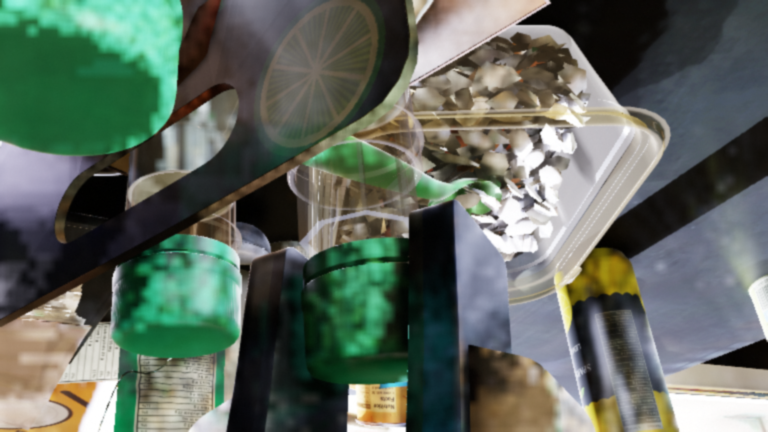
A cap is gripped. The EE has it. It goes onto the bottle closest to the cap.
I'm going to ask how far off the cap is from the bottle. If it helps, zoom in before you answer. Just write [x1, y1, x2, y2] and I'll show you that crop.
[240, 150, 490, 400]
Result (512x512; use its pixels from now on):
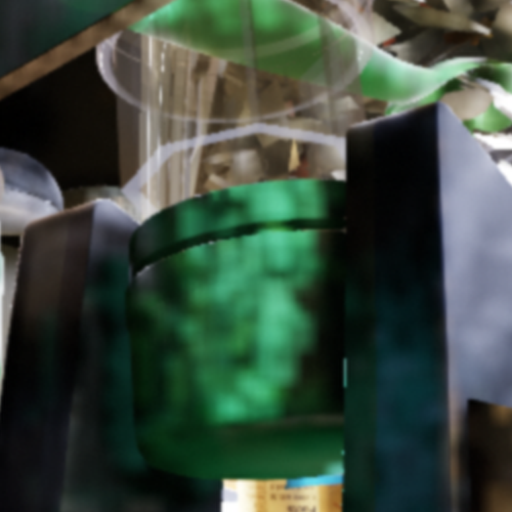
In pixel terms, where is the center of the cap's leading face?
x=282, y=236
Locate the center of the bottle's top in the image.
x=247, y=186
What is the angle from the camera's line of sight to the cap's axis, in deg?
70°
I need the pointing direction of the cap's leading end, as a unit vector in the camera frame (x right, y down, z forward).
[-0.08, -0.91, 0.40]
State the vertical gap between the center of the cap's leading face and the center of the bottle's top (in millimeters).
4 mm
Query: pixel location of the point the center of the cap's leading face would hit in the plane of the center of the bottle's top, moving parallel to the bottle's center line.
x=277, y=193
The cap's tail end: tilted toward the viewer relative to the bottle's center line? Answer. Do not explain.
no
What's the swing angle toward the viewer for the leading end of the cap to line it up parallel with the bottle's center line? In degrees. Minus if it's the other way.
-5
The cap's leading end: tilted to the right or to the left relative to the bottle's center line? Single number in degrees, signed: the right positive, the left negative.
1
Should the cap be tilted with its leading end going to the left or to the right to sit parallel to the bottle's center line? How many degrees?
left, 1°
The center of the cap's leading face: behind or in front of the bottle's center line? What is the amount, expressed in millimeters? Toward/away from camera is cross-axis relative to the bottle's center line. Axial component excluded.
behind, 2 mm
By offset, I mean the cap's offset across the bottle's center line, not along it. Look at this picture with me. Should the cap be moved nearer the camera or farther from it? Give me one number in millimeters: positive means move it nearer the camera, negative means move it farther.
+2 mm
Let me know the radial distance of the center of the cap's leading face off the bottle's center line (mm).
3 mm
